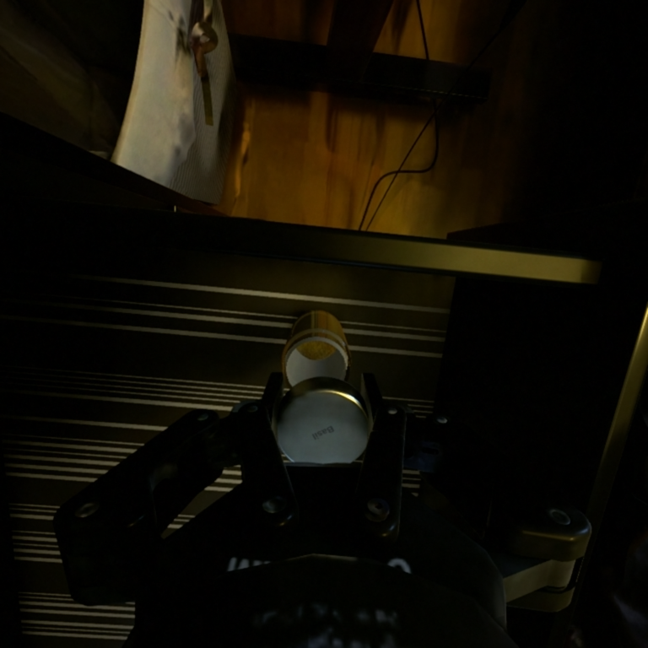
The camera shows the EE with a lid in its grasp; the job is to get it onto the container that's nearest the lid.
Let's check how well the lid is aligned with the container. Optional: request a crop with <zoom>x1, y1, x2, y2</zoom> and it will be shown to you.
<zoom>170, 250, 390, 470</zoom>
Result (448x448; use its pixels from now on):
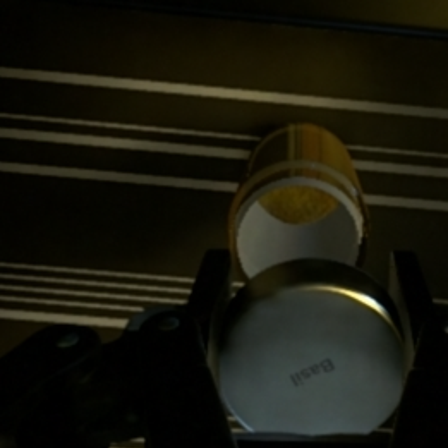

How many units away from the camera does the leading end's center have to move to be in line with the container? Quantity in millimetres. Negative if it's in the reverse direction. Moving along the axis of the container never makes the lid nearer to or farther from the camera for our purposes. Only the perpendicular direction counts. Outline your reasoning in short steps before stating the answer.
Leading end at (311, 338), container at (298, 231)
Gap along the axis ≈ 42.0 mm
Pushed straight on, it lands at (309, 273)
Its miss has a component of 42.5 px farther from the camera
Scale that way ≈ 3.14 px/mm
Offset = 42.5 / 3.14 = 13.5 mm
Answer: -13.5

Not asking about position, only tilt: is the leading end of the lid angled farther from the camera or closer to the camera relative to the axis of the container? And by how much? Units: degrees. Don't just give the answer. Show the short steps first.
If it were straight, the lid would be seen about 27° from end-on
It's seen about 33° from end-on
Its rear end leans 33 - 27 = 6° farther from the camera, so its leading end points closer to the camera
Answer: Closer, 6 degrees

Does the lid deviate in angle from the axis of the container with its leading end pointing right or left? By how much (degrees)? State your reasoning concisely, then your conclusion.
Leading end at (311, 338)
10 mm back along its center line: (312, 363)
If it were straight, that would be at (311, 359)
The difference has a component of 0.2 px right
At about 4.36 px/mm, that's 0.2 / 4.36 = 0.0 mm
Its rear end leans asin(0.0 / 10) = 0° that way
Answer: 0 degrees

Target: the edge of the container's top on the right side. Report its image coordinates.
(368, 230)

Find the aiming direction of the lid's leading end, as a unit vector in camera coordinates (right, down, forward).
[-0.02, -0.30, 0.95]

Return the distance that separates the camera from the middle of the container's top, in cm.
20.4 cm

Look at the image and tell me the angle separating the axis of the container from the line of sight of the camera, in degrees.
18 degrees
